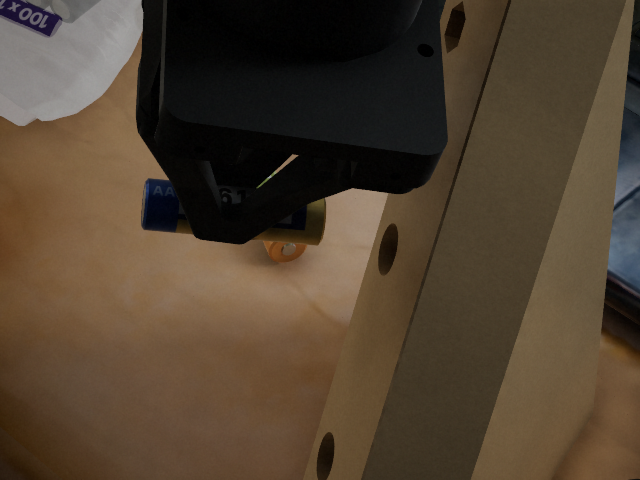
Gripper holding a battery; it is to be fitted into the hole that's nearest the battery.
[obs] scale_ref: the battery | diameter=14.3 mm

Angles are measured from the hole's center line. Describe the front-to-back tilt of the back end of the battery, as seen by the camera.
Leaning away from the camera
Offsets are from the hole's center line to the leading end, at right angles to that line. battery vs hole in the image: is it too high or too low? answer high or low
high
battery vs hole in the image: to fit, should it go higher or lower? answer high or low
low
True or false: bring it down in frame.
True
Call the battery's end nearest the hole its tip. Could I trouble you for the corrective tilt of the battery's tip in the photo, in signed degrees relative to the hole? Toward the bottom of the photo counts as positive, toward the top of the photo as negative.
+6°
